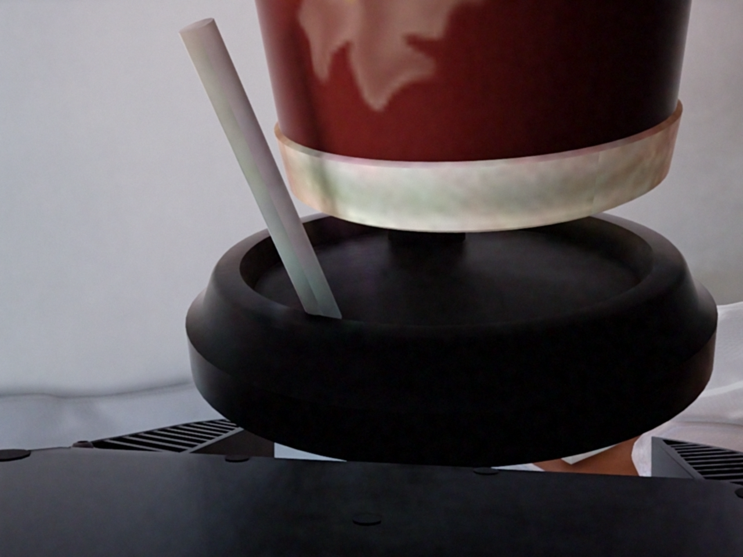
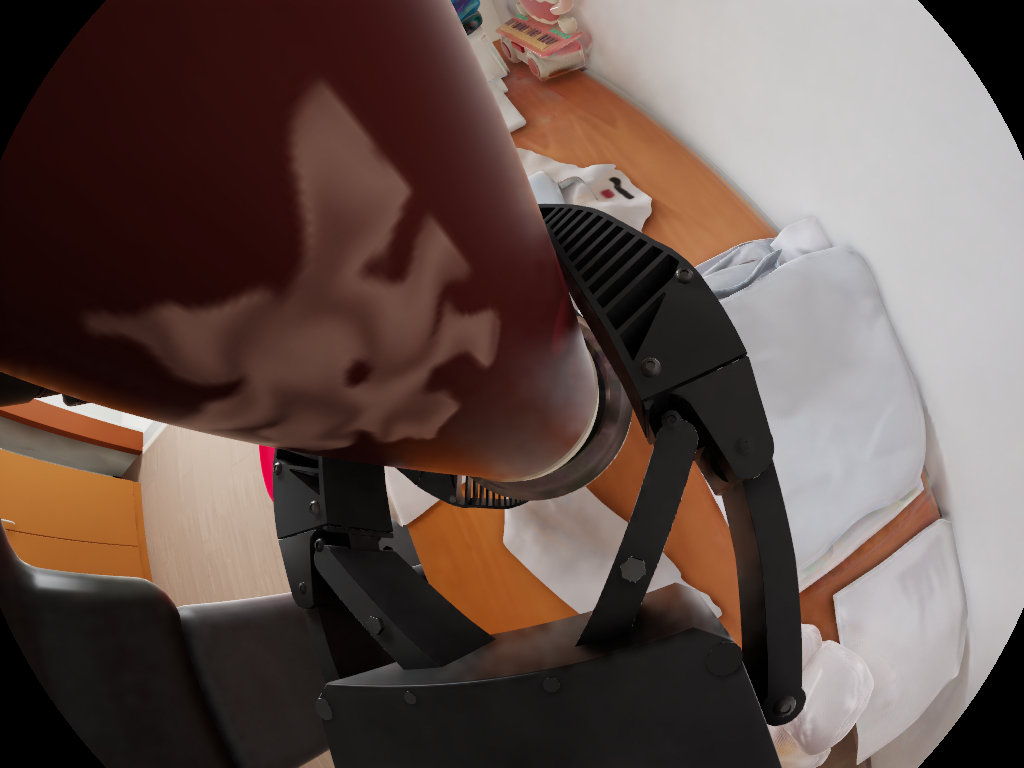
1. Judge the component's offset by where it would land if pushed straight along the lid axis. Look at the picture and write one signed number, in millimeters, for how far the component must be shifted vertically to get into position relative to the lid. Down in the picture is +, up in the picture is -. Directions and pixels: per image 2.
-6.0 mm
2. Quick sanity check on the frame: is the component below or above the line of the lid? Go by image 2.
Below
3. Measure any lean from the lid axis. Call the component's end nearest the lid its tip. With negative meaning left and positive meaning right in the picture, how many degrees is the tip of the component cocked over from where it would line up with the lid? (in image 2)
5°
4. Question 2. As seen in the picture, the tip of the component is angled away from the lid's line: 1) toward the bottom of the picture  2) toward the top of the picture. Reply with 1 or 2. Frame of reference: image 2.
1
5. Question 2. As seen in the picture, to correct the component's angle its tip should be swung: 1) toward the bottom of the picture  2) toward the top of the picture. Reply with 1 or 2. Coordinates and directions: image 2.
2
